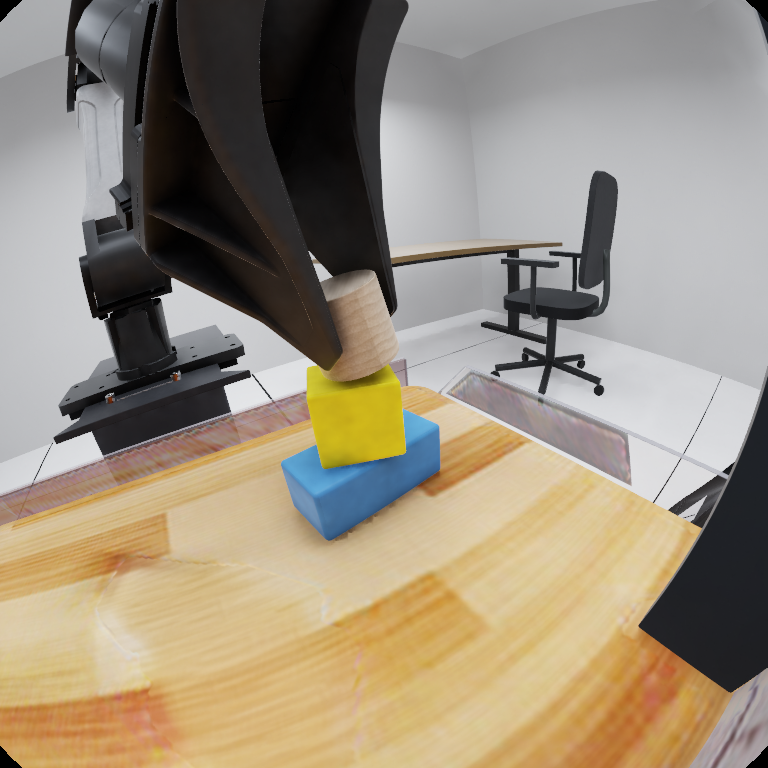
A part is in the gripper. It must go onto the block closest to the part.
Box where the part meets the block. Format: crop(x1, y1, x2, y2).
crop(270, 250, 470, 450)
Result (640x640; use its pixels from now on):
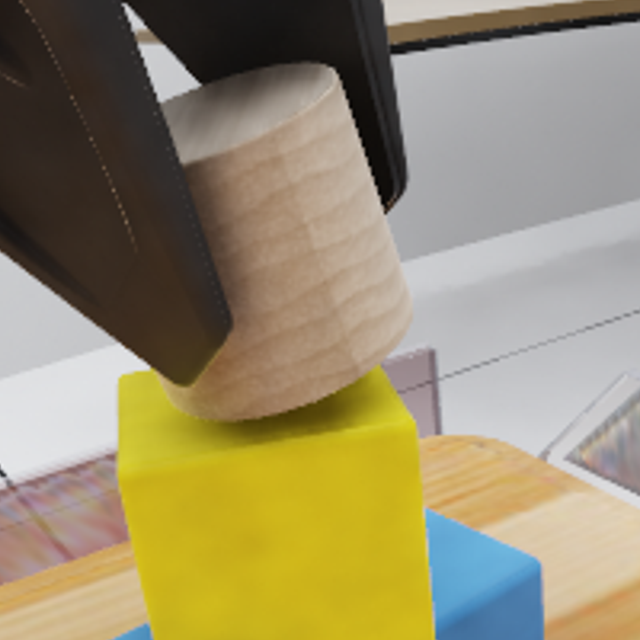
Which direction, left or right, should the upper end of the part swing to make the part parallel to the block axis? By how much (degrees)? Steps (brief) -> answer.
Lower end at [288, 344]
20 mm back along its center line: [228, 191]
If it were straight, that would be at [266, 177]
The difference has a component of 39.5 px left
At about 9.09 px/mm, that's 39.5 / 9.09 = 4.3 mm
Its upper end leans asin(4.3 / 20) = 12° that way, so its lower end points right
Final answer: right, 12°
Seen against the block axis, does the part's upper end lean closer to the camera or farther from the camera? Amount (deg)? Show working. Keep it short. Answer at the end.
If it were straight, the part would be seen about 70° from end-on
It's seen about 64° from end-on
Its upper end leans 70 - 64 = 6° closer to the camera, so its lower end points farther from the camera
Final answer: closer, 6°
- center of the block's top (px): [252, 393]
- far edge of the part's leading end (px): [276, 294]
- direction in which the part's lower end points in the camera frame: [0.30, 0.80, 0.51]
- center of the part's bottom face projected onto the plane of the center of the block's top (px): [294, 387]
